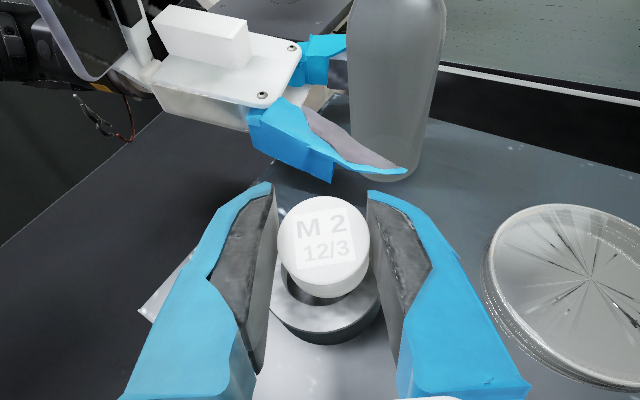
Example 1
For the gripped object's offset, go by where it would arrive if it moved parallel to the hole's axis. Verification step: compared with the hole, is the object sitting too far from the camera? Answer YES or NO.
NO
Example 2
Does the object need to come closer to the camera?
No.
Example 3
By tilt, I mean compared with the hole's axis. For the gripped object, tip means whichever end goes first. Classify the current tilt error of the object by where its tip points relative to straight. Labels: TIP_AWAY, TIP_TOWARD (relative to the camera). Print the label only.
TIP_AWAY
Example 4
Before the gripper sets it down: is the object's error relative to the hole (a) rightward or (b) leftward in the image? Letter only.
a
